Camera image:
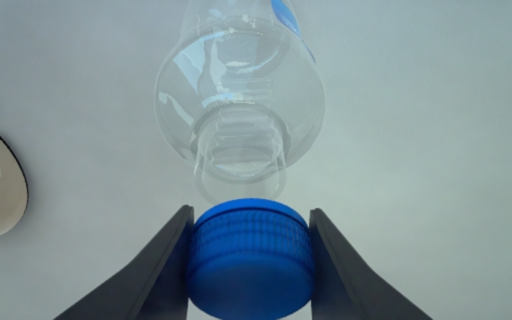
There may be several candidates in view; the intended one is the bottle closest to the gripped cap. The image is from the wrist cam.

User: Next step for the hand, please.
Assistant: Swing the gripped cap's rear end 3 degrees nearer to the camera, pivoting on its leading end. Move the gripped cap 2.6 mm to the left and 9.2 mm nearer to the camera. Then guide it straight on.
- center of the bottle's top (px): (240,179)
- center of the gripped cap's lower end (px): (250,238)
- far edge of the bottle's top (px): (241,212)
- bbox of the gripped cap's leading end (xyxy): [191, 197, 309, 270]
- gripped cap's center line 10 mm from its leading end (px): (251,270)
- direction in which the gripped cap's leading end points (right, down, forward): [-0.02, -0.65, 0.76]
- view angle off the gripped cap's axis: 53 degrees
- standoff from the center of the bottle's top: 13.6 mm
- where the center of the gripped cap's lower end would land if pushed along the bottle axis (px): (249,202)
